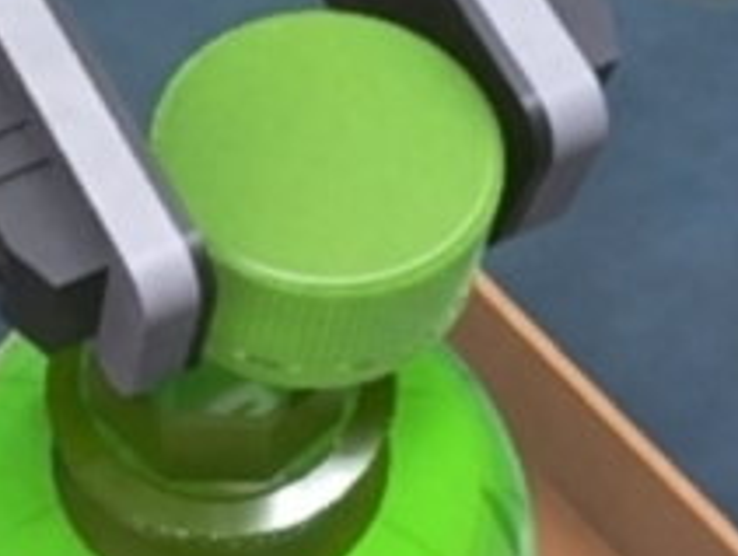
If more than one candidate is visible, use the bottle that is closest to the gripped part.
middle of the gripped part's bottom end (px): (303, 243)
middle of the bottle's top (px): (218, 313)
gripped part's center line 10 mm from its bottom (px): (317, 182)
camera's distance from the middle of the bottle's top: 20.7 cm
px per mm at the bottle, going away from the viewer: 9.6
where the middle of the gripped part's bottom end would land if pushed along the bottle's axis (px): (301, 261)
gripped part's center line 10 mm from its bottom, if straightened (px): (307, 186)

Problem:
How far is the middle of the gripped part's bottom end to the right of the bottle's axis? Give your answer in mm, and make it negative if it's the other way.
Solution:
7.3

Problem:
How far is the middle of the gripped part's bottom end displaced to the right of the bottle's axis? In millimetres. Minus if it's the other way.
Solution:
7.3

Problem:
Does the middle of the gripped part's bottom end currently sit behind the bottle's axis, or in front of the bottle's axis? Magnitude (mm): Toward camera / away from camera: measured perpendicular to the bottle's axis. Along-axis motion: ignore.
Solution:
behind, 5.7 mm

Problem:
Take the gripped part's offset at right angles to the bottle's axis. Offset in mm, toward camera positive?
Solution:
-5.7 mm

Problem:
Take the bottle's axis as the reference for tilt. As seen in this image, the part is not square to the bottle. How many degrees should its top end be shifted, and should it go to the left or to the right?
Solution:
5 degrees, to the left

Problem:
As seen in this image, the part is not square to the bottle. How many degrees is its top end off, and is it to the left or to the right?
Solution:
5 degrees, to the right
